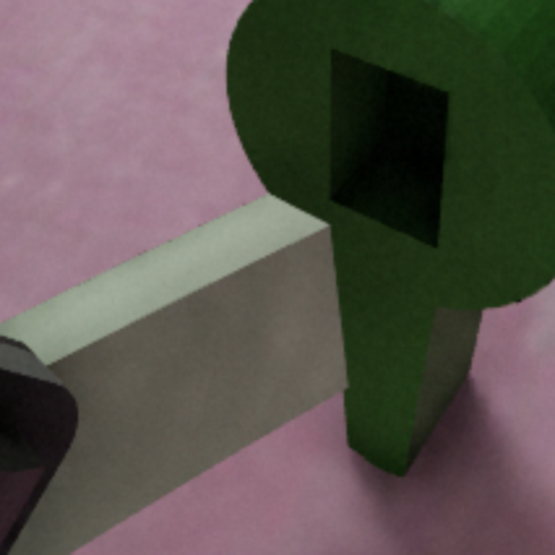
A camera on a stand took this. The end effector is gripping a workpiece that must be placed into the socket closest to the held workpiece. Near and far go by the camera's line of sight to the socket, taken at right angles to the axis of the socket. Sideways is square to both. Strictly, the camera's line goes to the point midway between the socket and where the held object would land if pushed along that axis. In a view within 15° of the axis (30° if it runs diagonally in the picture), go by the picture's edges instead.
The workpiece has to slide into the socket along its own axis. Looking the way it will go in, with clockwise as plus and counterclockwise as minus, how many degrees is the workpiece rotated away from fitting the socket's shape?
-14.2°
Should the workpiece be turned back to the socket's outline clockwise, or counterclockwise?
clockwise
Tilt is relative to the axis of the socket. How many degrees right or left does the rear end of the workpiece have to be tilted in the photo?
17.5° right.
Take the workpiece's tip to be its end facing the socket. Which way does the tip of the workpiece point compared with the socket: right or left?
Right
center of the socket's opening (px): (385, 150)
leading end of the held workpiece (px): (307, 289)
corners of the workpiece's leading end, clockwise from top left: (268, 193), (329, 225), (348, 387), (288, 347)
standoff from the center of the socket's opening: 21.3 mm
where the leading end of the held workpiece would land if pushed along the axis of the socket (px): (405, 170)
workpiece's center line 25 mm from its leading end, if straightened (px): (158, 472)
